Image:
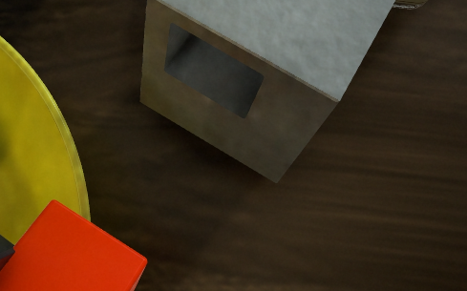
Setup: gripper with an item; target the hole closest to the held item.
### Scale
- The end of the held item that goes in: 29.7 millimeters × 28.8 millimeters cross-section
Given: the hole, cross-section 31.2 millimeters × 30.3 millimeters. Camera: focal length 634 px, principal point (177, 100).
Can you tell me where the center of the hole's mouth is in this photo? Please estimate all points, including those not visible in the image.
(210, 73)

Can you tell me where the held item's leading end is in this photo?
(94, 249)

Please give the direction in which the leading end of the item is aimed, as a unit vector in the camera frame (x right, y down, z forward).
[0.47, -0.64, 0.61]

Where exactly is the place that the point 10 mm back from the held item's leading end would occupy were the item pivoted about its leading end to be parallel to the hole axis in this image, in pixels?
(72, 282)

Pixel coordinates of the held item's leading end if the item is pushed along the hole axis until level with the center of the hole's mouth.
(208, 79)

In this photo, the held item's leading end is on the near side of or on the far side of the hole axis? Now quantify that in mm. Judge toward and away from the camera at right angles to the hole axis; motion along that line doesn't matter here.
far side, 4 mm

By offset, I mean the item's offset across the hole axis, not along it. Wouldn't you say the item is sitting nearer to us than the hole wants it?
No

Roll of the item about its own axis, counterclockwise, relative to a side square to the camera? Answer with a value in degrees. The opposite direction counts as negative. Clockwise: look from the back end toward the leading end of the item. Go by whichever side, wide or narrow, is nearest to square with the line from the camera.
7

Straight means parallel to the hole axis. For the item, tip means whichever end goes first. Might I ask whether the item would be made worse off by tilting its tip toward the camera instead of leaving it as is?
No
